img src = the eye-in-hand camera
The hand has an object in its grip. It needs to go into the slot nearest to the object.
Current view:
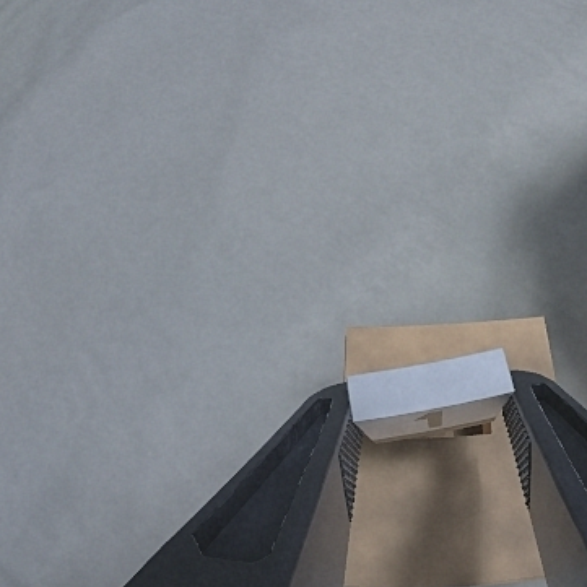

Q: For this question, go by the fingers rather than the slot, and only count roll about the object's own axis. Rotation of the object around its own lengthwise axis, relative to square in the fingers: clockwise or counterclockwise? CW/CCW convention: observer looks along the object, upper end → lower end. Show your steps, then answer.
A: Across its lower end, its midline runs from [373, 427] to [489, 405]
Square in the fingers, that would run from [372, 419] to [490, 413]
So it's rolled about 8° counterclockwise
Answer: Counterclockwise

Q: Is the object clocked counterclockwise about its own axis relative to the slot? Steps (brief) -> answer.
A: Across its lower end, its midline runs from [373, 427] to [489, 405]
Matched to the slot, that would run from [372, 419] to [490, 413]
So it's rolled about 8° counterclockwise
Answer: Yes

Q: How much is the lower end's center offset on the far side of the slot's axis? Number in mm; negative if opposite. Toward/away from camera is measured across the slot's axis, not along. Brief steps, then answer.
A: Lower end at [431, 417], slot at [429, 418]
Gap along the axis ≈ 5.8 mm
Pushed straight in, it lands at [432, 424]
Its miss has a component of 6.1 px closer to the camera
Scale that way ≈ 4.0 px/mm
Offset = 6.1 / 4.0 = 1.5 mm
Answer: -1.5

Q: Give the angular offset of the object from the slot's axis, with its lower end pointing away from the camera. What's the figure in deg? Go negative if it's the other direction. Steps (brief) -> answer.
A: Lower end at [431, 417]
30 mm back along its center line: [430, 391]
If it were straight, that would be at [429, 365]
The difference has a component of 25.1 px closer to the camera
At about 5.31 px/mm, that's 25.1 / 5.31 = 4.7 mm
Its upper end leans asin(4.7 / 30) = 9° that way, so its lower end points farther from the camera
Answer: 9
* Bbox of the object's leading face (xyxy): [370, 389, 493, 443]
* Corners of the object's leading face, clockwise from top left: [370, 410], [485, 389], [493, 421], [376, 443]
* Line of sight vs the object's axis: 9°
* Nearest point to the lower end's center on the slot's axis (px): [429, 411]
